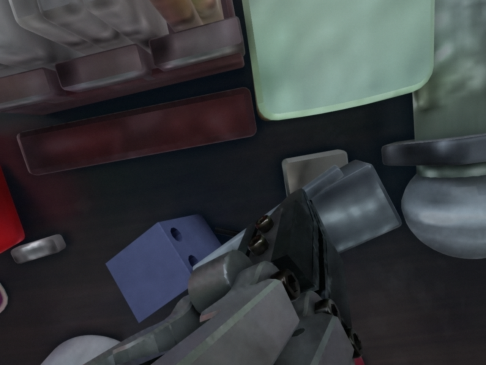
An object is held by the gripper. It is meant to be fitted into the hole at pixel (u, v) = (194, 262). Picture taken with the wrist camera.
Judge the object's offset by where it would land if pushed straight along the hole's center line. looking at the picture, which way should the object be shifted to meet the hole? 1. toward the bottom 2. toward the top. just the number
2

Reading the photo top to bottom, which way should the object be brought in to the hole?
Toward the top

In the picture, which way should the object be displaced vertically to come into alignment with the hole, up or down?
Up

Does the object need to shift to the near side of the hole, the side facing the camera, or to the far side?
far
